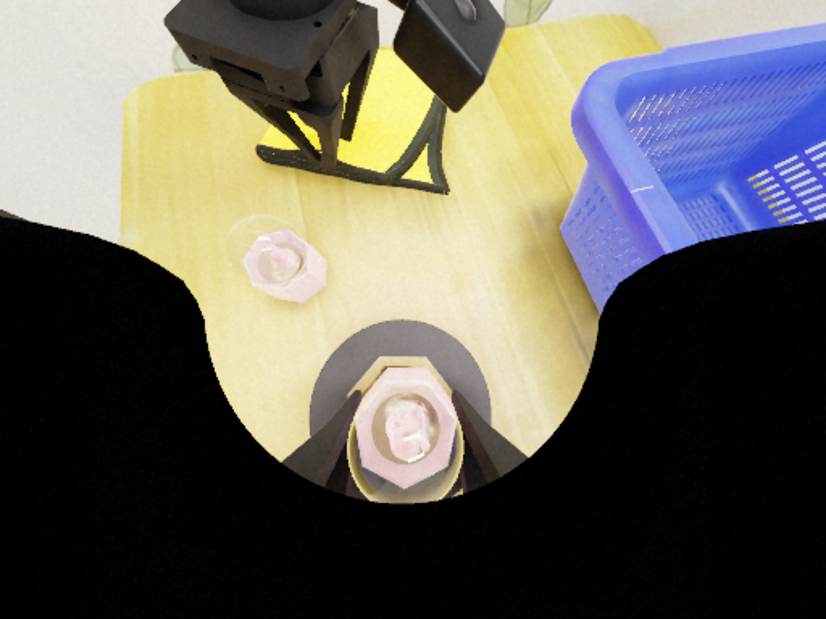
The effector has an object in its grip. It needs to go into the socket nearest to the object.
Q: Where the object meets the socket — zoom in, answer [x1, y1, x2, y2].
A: [320, 330, 500, 510]
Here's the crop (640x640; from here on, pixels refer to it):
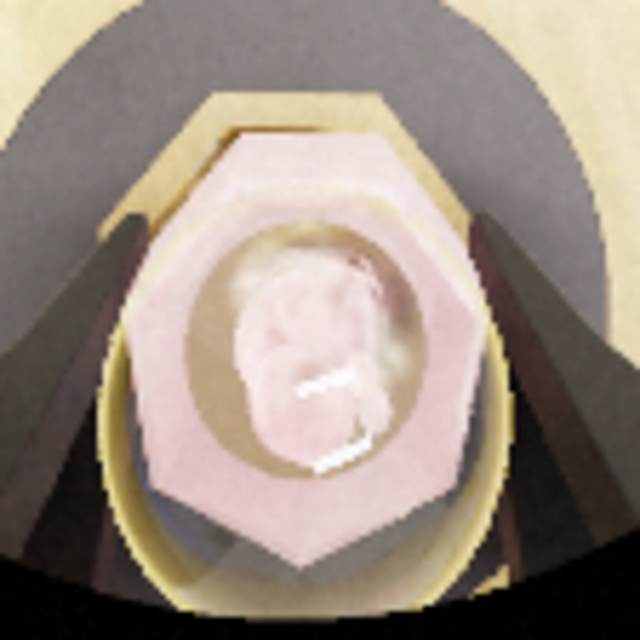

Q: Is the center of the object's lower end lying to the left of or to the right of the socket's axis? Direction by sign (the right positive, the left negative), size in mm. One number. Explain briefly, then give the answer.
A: Leading end at (308, 284), socket at (291, 278)
Gap along the axis ≈ 4.5 mm
Pushed straight in, it lands at (308, 280)
Its miss has a component of 16.7 px to the right
Scale that way ≈ 6.18 px/mm
Offset = 16.7 / 6.18 = 2.7 mm
=> 2.7

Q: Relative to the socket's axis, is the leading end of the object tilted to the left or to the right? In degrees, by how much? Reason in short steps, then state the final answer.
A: Leading end at (308, 284)
50 mm back along its center line: (310, 413)
If it were straight, that would be at (317, 353)
The difference has a component of 6.9 px to the left
At about 9.93 px/mm, that's 6.9 / 9.93 = 0.7 mm
Its back end leans asin(0.7 / 50) = 1° that way, so its leading end points to the right
=> 1° right

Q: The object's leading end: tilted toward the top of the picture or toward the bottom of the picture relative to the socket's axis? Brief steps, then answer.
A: Leading end at (308, 284)
50 mm back along its center line: (310, 413)
If it were straight, that would be at (317, 353)
The difference has a component of 61.4 px toward the bottom of the picture
At about 11.04 px/mm, that's 61.4 / 11.04 = 5.6 mm
Its back end leans asin(5.6 / 50) = 6° that way, so its leading end points toward the top of the picture
=> Up
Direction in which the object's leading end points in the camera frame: [-0.03, 0.15, 0.99]
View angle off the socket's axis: 7°
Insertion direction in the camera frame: [-0.04, 0.26, 0.97]
